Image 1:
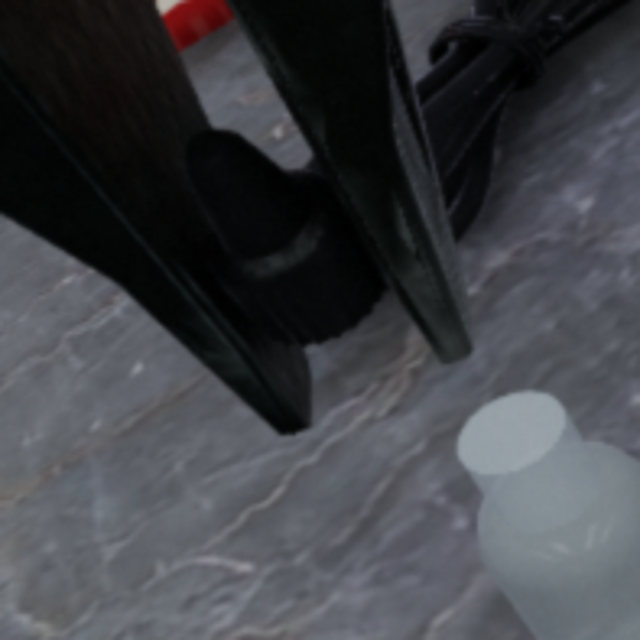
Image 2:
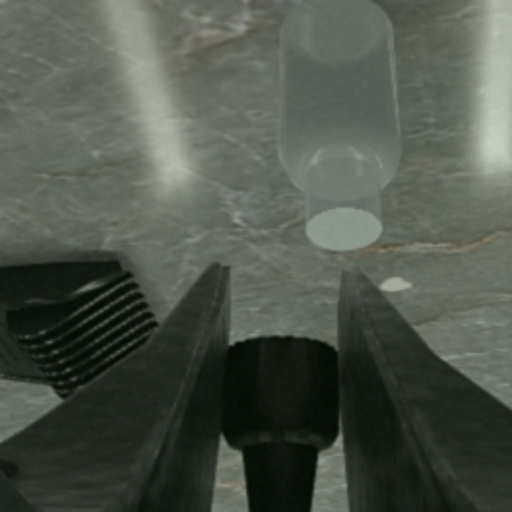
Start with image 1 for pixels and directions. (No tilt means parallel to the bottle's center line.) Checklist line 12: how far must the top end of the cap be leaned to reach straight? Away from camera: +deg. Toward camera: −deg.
11°
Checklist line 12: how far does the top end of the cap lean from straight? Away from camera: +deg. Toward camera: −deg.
-11°
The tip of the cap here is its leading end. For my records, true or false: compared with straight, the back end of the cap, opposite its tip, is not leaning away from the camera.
True
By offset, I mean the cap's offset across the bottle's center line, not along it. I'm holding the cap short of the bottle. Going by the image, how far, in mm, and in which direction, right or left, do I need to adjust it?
7 mm, right
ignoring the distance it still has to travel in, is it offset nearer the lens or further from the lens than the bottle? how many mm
further from the lens, 8 mm
